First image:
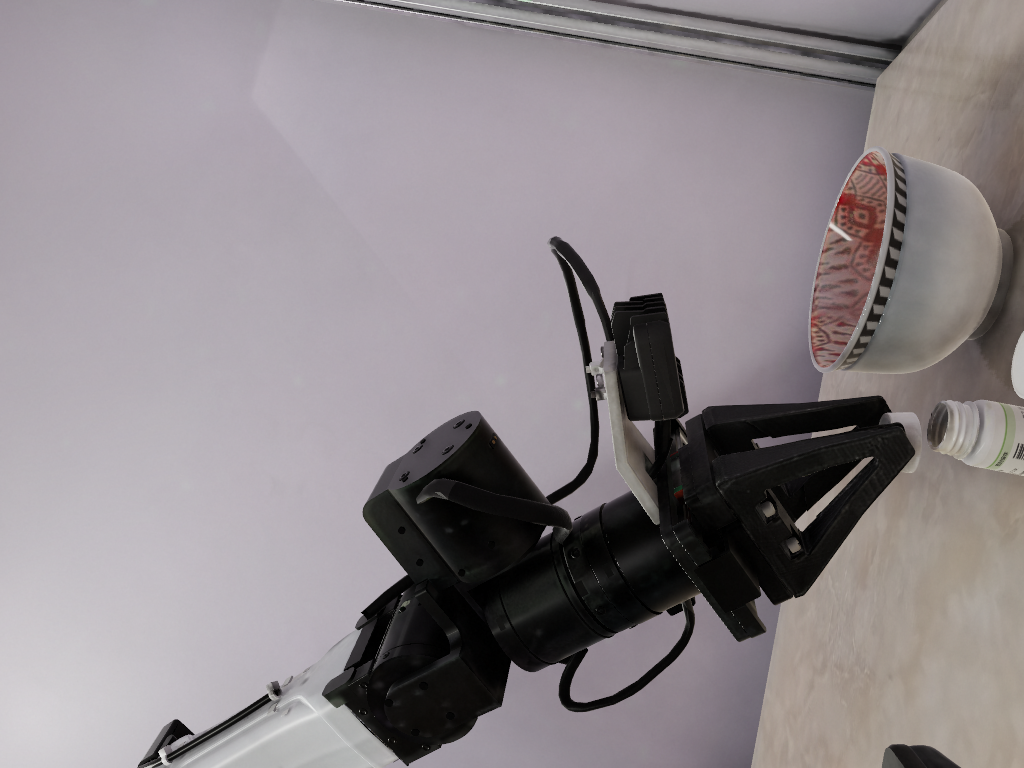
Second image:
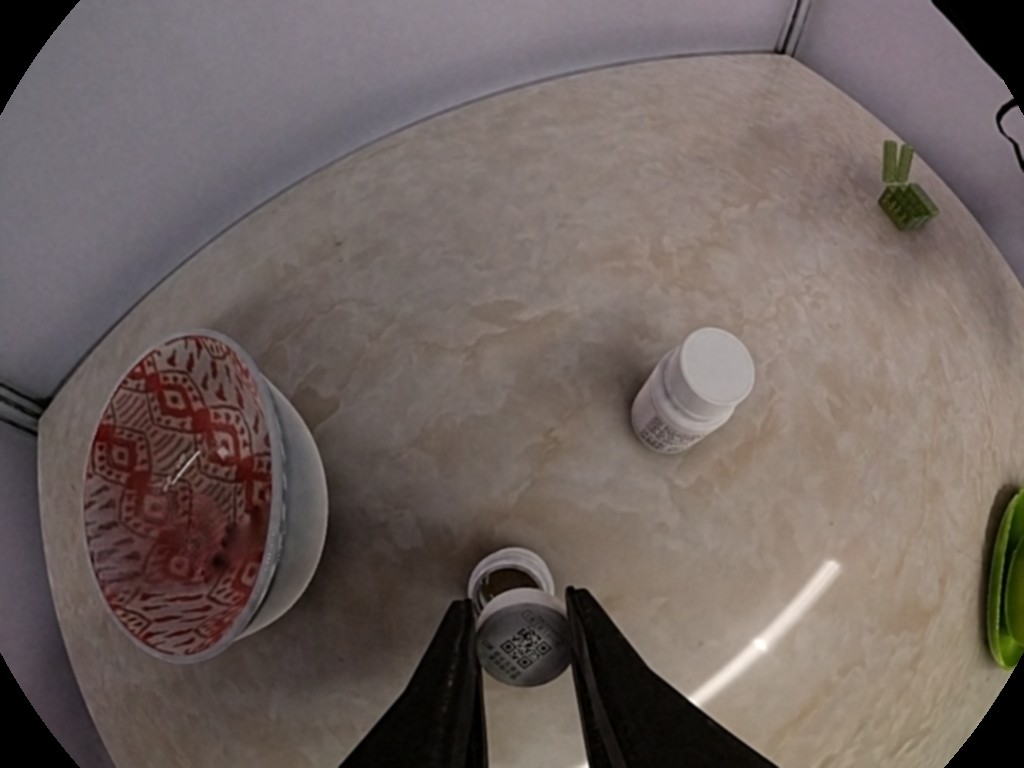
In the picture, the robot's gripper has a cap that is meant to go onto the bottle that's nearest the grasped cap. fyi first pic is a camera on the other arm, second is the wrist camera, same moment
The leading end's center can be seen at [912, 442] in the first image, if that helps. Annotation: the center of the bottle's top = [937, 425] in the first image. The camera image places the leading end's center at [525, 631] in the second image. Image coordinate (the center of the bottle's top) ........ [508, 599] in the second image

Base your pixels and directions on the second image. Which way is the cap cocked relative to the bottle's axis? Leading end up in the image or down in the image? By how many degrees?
9° up
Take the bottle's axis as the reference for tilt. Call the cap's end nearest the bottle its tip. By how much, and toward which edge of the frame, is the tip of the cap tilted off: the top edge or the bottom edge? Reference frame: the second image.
9° toward the top edge
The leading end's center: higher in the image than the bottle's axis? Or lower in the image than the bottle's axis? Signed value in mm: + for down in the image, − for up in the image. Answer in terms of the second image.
8
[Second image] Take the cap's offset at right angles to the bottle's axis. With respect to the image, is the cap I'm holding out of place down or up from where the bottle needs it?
down
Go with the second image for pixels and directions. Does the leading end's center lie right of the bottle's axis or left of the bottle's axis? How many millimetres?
5 mm right
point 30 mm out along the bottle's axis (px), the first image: [867, 412]
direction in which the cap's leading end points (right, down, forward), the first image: [0.99, 0.03, -0.12]
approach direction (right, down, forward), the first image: [0.98, 0.19, -0.07]
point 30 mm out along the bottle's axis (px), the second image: [500, 619]
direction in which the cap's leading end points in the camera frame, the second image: [0.01, 0.22, 0.98]
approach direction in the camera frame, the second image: [0.05, 0.37, 0.93]
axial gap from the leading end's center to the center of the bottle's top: 9 mm
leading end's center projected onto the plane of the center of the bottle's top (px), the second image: [525, 623]
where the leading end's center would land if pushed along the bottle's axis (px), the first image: [933, 446]
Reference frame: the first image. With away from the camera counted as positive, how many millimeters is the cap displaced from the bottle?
-1 mm
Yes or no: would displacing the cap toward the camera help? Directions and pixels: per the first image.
No
